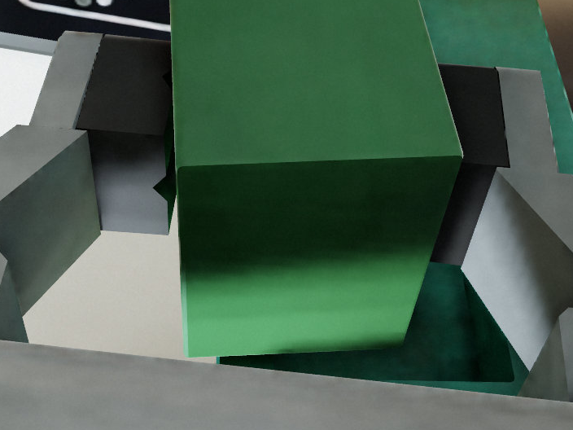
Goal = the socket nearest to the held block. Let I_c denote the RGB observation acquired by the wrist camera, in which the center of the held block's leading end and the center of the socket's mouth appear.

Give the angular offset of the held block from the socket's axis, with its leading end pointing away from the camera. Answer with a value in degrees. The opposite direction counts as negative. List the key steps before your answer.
If it were straight, the held block would be seen about 36° from end-on
It's seen about 36° from end-on
Its rear end leans 36 - 36 = 0°
Answer: 0
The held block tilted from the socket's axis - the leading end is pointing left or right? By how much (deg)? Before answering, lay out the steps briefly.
Leading end at [277, 222]
30 mm back along its center line: [293, 61]
If it were straight, that would be at [292, 59]
The difference has a component of 0.9 px right
At about 9.24 px/mm, that's 0.9 / 9.24 = 0.1 mm
Its rear end leans asin(0.1 / 30) = 0° that way
Answer: 0 deg
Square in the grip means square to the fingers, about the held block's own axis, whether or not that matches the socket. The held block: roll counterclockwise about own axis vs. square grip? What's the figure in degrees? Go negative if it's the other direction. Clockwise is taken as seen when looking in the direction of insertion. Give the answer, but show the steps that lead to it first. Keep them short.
Across its leading end, its midline runs from [178, 226] to [376, 218]
Square in the fingers, that would run from [179, 213] to [377, 232]
So it's rolled about 10° counterclockwise
Answer: 10
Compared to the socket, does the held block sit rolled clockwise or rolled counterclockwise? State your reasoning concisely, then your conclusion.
Across its leading end, its midline runs from [178, 226] to [376, 218]
Matched to the socket, that would run from [178, 220] to [377, 224]
So it's rolled about 4° counterclockwise
Answer: Counterclockwise
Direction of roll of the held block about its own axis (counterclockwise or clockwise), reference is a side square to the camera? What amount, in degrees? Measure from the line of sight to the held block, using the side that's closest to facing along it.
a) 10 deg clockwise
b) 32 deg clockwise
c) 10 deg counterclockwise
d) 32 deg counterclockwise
c
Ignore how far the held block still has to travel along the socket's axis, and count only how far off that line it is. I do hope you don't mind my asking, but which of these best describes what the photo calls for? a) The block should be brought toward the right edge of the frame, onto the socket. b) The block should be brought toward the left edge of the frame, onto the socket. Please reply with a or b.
a
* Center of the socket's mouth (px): [378, 239]
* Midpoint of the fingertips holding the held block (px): [293, 81]
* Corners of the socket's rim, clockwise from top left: [267, 123], [462, 126], [515, 382], [273, 378]
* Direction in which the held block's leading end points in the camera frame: [0.00, 0.65, 0.76]
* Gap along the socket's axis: 4.3 mm
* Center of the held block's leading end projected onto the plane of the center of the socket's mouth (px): [276, 241]
